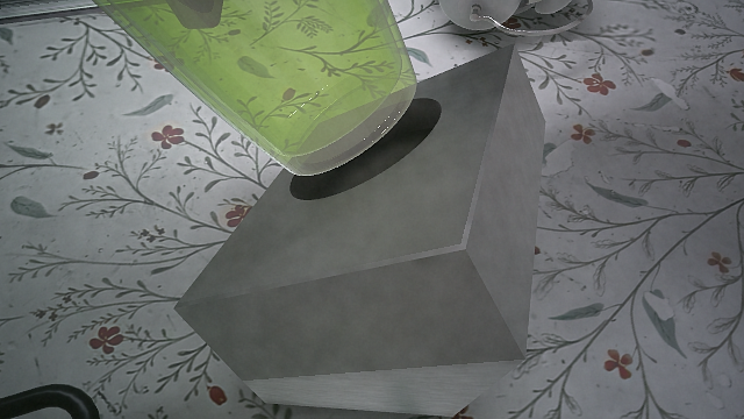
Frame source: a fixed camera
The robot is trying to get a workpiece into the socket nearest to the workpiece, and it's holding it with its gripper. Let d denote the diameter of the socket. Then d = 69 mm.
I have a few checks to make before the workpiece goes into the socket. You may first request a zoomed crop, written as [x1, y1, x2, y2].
[200, 0, 530, 330]
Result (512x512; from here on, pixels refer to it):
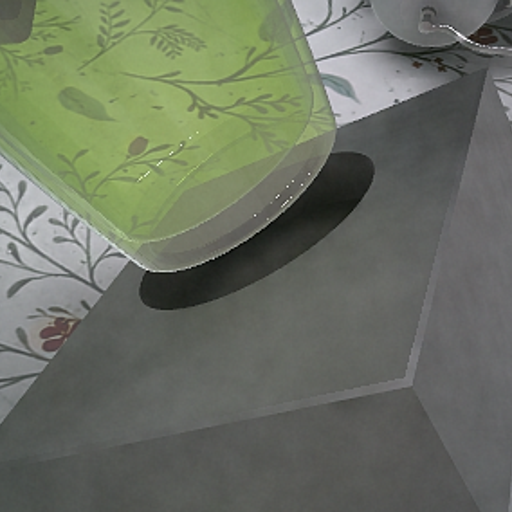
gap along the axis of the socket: 10.7 mm
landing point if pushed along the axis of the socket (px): [254, 224]
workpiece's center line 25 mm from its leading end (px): [174, 109]
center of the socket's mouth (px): [252, 225]
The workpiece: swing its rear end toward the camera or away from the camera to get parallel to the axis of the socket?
away
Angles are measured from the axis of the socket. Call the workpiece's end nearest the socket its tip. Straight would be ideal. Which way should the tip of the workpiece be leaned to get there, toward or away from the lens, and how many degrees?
Toward the lens, 5.8°
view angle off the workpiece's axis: 68.4°
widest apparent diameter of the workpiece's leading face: 242 px
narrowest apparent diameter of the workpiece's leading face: 91 px
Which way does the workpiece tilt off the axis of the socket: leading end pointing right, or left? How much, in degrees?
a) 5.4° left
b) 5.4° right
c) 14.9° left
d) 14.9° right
b
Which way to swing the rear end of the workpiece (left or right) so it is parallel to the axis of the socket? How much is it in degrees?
5.4° right
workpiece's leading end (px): [233, 189]
